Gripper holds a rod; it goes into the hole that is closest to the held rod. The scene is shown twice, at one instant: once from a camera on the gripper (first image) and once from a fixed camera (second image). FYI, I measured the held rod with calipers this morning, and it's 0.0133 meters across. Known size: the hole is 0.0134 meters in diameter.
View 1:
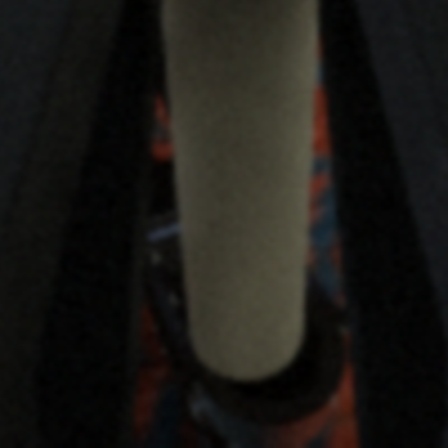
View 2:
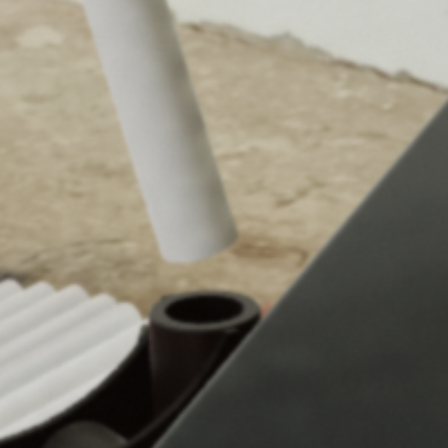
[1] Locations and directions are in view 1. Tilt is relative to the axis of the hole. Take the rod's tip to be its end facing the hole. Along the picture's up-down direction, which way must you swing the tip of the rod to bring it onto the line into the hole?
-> Upward
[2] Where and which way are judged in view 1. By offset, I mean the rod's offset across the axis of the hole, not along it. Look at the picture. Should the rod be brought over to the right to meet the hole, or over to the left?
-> right
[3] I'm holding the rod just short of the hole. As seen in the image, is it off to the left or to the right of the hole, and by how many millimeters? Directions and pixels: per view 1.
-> To the left, 3.2 mm
